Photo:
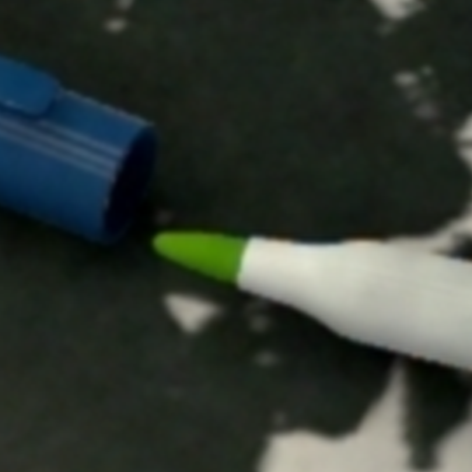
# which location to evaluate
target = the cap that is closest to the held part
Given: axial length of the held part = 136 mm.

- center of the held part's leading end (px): (154, 241)
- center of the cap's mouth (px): (130, 184)
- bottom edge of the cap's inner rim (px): (110, 236)
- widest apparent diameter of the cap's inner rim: 110 px
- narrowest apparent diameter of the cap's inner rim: 32 px
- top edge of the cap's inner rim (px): (150, 132)
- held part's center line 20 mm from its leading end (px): (396, 297)
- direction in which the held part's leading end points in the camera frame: [-0.93, -0.22, 0.30]
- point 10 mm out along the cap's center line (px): (239, 226)
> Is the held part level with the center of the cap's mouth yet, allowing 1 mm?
no
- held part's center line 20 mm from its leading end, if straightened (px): (383, 331)
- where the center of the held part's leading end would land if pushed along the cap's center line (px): (105, 221)
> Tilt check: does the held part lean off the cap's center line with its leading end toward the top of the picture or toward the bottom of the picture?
down
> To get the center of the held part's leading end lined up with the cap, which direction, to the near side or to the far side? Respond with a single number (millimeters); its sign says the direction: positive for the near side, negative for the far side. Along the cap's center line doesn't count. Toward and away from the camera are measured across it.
-3
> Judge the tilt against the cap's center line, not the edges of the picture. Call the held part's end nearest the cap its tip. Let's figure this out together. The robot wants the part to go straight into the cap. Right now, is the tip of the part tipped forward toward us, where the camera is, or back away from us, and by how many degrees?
Forward toward us, 5 degrees.
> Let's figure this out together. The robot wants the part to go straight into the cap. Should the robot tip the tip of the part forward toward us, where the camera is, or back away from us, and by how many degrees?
Back away from us, 5 degrees.
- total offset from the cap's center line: 5 mm
